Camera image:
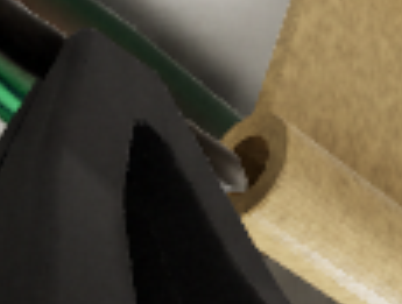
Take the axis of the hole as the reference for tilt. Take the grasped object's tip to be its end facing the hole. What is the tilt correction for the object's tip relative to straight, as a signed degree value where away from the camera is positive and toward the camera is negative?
-6°
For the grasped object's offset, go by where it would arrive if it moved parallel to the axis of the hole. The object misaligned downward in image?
Yes
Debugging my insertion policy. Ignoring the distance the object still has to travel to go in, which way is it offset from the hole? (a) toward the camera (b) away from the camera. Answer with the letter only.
a
